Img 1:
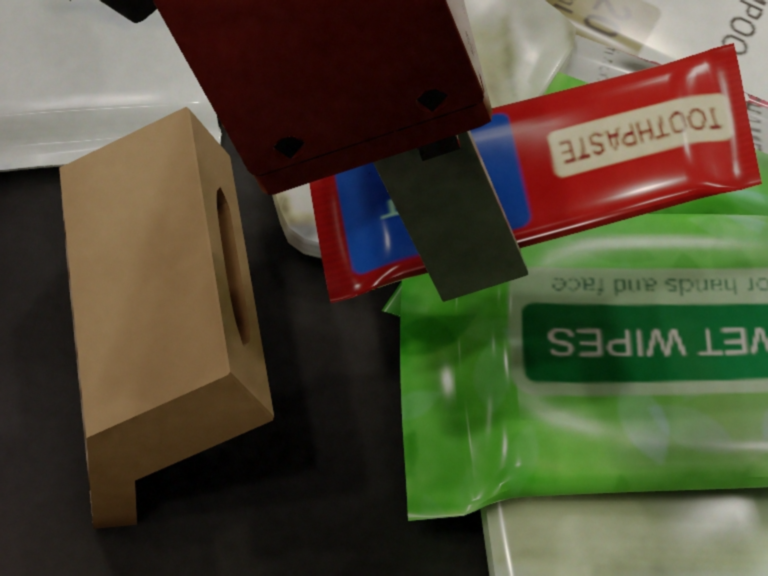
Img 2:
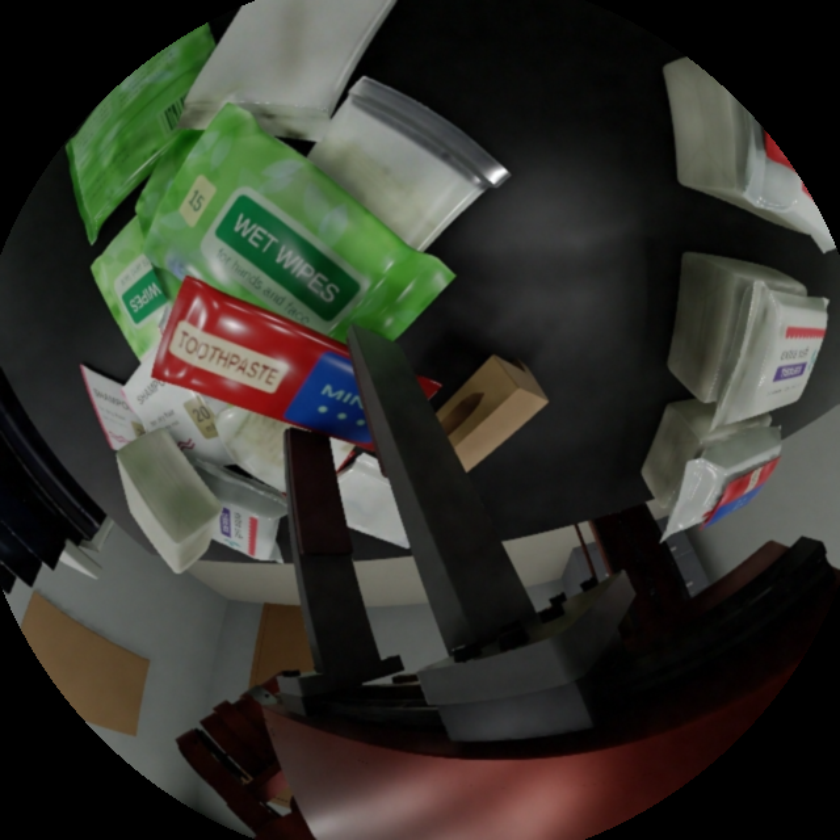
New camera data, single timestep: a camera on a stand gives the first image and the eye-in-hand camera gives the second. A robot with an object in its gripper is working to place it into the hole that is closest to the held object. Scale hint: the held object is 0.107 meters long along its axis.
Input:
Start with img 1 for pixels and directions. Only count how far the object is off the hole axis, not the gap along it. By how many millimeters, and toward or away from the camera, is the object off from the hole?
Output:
6 mm away from the camera.
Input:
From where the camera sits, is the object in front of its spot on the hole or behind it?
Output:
behind
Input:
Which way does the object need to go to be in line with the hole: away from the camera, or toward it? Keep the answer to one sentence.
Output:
It needs to go toward the camera.
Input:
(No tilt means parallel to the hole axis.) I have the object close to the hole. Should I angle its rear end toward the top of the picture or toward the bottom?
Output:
Top
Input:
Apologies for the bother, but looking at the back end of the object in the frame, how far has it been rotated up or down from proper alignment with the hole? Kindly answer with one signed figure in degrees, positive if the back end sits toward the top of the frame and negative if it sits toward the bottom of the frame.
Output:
-9°
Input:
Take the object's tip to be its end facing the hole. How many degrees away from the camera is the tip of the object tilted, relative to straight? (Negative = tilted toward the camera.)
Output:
-10°
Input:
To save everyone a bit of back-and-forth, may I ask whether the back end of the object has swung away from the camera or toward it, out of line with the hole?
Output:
Away
